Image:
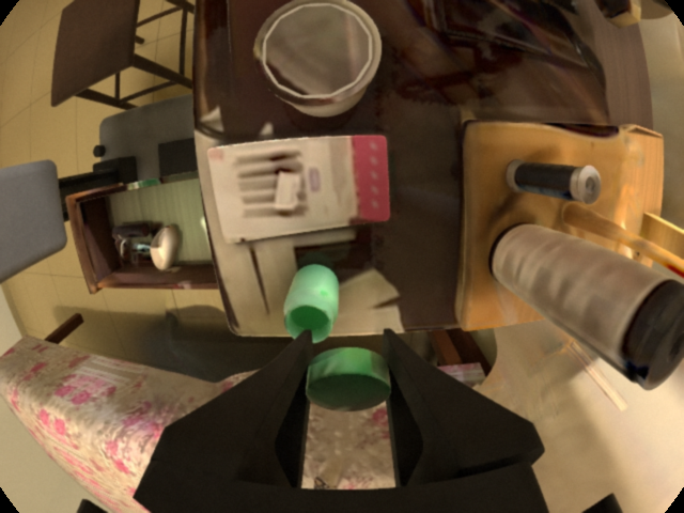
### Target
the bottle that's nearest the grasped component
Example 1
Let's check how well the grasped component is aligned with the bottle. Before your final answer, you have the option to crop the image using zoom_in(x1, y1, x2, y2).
zoom_in(240, 230, 450, 440)
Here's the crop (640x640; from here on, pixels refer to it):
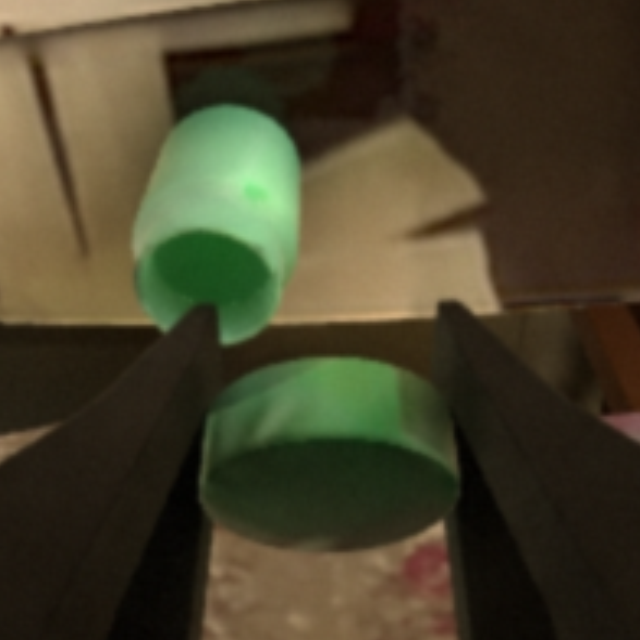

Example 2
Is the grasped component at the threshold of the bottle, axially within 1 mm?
No
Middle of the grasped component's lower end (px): (328, 426)

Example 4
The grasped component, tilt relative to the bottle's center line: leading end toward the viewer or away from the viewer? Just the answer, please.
Toward

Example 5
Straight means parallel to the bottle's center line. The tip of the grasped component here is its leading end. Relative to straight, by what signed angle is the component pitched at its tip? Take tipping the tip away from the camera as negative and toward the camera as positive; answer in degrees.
+14°
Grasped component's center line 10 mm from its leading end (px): (329, 497)
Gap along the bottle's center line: 41.2 mm
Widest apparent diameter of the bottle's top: 151 px
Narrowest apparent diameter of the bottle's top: 122 px
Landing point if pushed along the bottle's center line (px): (324, 251)
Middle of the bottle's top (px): (206, 289)

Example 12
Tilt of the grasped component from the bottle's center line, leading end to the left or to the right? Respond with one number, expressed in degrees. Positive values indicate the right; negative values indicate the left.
-2

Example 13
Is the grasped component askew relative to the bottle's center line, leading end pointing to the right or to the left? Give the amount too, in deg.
2° left

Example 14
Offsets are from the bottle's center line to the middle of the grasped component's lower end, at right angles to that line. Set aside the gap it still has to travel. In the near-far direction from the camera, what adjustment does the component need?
Move it farther from the camera.
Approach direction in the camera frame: [0.00, -0.35, 0.94]
